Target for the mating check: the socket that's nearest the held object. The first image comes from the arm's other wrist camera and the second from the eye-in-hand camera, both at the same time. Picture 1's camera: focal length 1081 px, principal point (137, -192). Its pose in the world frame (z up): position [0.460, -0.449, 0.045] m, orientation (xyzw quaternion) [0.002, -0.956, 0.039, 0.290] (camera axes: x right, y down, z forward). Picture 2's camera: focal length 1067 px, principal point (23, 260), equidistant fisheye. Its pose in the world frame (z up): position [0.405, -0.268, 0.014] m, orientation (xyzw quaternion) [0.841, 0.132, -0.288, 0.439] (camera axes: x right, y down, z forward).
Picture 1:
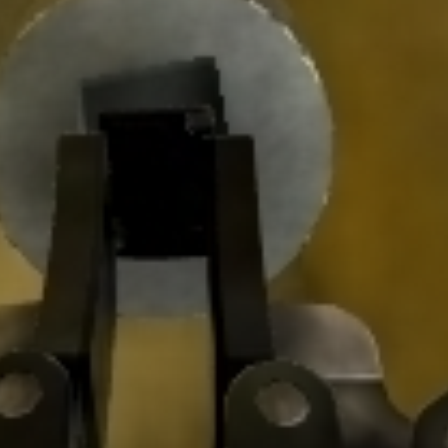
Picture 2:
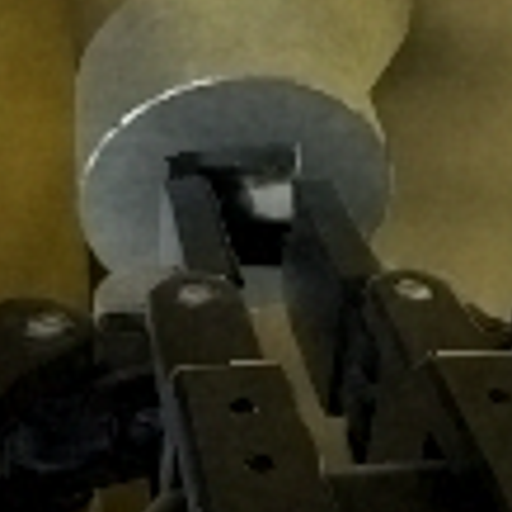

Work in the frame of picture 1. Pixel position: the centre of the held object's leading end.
(154, 172)
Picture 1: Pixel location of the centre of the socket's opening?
(155, 149)
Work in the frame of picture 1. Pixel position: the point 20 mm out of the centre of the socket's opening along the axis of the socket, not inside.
(152, 206)
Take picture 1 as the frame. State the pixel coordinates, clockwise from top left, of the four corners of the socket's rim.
(68, 78), (215, 55), (242, 221), (97, 243)
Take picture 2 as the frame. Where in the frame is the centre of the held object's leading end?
(243, 215)
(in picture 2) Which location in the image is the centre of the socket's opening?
(238, 206)
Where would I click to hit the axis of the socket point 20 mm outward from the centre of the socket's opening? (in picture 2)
(253, 294)
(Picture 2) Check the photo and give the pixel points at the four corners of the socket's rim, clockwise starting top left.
(165, 155), (303, 140), (302, 252), (177, 265)
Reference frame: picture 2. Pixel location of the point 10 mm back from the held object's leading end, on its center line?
(249, 255)
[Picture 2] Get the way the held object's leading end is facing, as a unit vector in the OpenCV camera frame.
[0.05, -0.67, 0.74]
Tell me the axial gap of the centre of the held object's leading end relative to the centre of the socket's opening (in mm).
4.1 mm
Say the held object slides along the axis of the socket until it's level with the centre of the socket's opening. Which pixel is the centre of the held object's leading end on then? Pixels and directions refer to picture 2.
(240, 198)
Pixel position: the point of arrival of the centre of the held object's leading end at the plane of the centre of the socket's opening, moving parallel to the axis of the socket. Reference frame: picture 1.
(155, 161)
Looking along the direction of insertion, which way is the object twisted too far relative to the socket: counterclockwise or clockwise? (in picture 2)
clockwise
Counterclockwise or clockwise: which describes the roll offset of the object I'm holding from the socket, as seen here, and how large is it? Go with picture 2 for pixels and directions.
Clockwise, 9°.
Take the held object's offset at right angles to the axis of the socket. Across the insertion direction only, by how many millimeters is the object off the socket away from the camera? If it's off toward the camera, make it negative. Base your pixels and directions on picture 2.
-1.8 mm
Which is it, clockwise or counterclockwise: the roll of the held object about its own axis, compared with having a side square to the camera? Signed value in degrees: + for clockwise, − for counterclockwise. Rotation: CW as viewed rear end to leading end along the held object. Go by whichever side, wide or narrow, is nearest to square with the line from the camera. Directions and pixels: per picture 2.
14
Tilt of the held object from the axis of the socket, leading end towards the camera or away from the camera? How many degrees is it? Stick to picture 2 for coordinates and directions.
away, 4 degrees
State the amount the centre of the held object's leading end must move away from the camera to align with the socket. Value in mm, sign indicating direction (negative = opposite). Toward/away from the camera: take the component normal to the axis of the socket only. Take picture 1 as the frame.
-1.9
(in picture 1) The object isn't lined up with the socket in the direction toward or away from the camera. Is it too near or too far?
Too far
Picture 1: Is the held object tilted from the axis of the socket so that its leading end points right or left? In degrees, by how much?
left, 2 degrees
